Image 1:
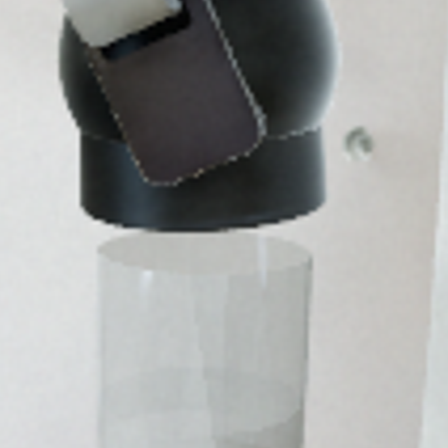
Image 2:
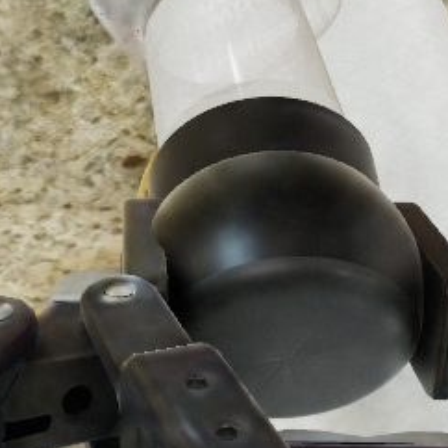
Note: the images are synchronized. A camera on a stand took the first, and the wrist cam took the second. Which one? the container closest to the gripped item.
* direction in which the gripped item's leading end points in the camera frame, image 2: [0.01, -0.65, 0.76]
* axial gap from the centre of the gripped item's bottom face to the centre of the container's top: 9.8 mm
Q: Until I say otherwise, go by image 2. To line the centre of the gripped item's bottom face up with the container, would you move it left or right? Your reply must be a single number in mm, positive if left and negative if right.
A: -0.4
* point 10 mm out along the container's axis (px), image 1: x=205, y=199
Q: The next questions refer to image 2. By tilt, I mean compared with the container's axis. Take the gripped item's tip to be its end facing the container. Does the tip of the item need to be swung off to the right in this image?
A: No.
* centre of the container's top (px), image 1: x=204, y=249
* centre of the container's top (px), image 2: x=253, y=151
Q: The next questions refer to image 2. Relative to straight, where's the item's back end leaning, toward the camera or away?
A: It's leaning toward the camera.
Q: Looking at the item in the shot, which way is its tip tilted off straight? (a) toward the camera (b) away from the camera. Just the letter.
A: b
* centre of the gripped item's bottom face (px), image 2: x=260, y=183
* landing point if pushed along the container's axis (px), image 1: x=202, y=250
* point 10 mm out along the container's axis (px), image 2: x=262, y=184
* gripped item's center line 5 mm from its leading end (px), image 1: x=203, y=175
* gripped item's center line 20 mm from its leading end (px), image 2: x=271, y=255
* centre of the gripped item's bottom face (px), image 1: x=204, y=200
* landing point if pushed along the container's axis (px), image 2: x=251, y=150
